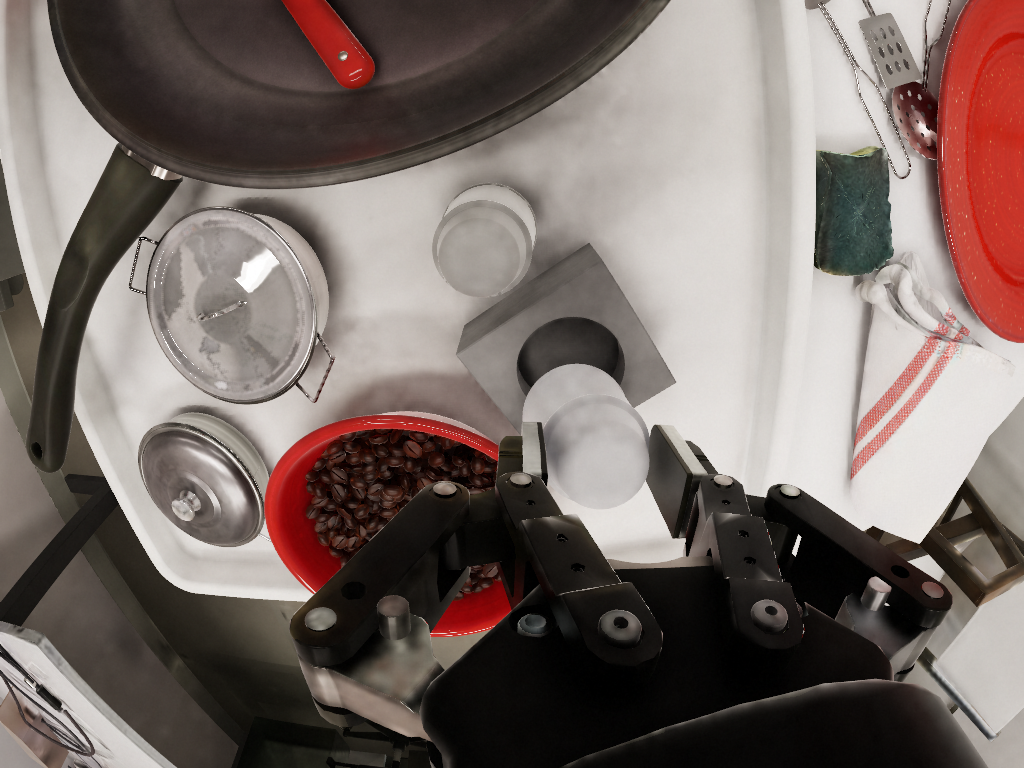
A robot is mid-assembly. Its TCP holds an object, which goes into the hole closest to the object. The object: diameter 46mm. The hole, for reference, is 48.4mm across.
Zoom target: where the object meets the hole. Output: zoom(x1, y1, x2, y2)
zoom(390, 210, 800, 620)
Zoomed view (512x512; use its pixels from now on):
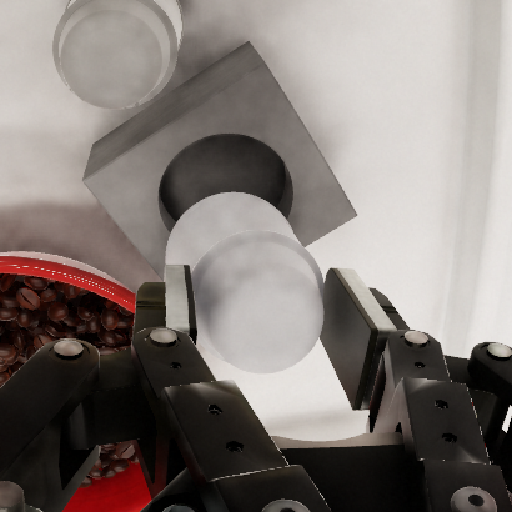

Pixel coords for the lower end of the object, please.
(231, 257)

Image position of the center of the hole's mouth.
(226, 198)

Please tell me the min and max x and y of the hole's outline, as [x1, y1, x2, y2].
[158, 133, 293, 257]

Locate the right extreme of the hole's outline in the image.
(292, 184)

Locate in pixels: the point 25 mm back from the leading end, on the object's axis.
(242, 276)

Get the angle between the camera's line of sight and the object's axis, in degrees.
16

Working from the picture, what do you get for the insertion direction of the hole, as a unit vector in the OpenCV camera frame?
[0.01, -0.43, 0.90]

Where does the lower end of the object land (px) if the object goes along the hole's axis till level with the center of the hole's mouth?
(228, 239)

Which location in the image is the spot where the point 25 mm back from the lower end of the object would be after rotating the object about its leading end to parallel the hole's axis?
(239, 296)

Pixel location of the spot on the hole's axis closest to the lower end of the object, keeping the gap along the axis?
(230, 215)

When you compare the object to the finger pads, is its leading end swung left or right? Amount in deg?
0°

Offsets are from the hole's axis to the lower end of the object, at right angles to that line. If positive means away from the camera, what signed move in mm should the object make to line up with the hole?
-16.2 mm

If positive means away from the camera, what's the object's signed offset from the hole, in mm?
+16.2 mm

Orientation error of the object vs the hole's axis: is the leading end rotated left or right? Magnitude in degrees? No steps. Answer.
5° left

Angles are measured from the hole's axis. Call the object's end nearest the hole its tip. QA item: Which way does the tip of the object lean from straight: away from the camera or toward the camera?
The tip leans 15° away from the camera.

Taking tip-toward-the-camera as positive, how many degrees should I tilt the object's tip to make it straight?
15 degrees
